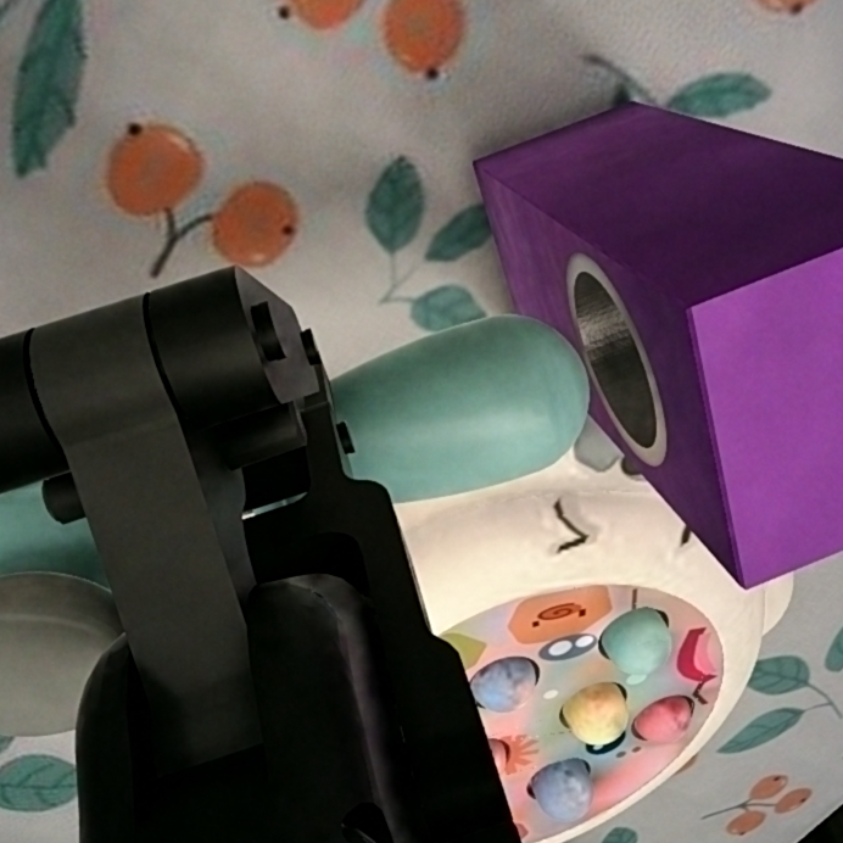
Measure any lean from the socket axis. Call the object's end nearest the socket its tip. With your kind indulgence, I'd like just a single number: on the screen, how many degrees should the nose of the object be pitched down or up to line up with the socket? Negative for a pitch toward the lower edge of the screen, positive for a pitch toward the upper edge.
+5°
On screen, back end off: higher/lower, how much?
Higher, 5°
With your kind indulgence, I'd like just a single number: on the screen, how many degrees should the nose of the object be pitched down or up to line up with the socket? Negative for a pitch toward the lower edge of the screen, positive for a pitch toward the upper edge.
+5°
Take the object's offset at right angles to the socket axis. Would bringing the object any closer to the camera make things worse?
Yes
